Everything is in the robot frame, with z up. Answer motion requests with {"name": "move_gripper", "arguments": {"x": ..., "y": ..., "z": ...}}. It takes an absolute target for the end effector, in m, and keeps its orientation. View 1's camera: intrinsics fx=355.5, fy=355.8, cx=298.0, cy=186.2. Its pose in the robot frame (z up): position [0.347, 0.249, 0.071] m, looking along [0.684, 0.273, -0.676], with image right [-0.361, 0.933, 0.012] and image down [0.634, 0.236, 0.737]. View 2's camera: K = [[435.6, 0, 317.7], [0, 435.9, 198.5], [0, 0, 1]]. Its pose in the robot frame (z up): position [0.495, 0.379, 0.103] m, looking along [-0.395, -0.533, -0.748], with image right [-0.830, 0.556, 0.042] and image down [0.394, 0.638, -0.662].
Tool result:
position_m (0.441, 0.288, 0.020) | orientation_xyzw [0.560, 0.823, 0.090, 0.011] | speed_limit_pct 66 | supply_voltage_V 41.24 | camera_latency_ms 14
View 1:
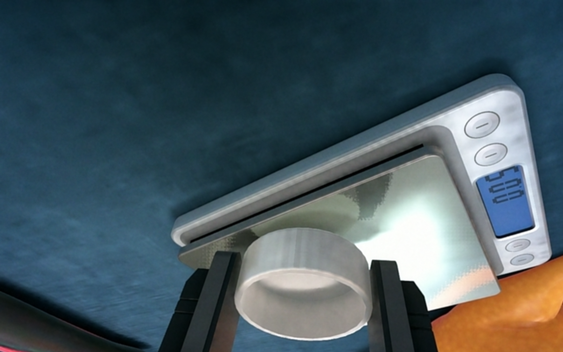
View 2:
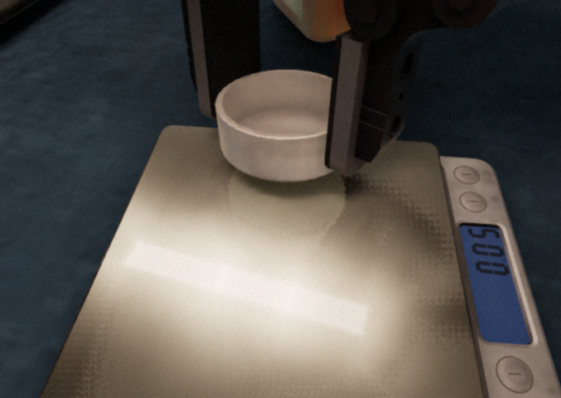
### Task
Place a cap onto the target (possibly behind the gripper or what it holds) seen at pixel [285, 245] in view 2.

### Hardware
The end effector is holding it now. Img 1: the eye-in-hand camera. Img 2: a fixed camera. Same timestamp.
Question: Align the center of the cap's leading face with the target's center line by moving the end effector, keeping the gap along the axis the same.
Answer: {"name": "move_gripper", "arguments": {"x": 0.458, "y": 0.315, "z": 0.020}}

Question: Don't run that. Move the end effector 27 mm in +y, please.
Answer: {"name": "move_gripper", "arguments": {"x": 0.441, "y": 0.315, "z": 0.020}}
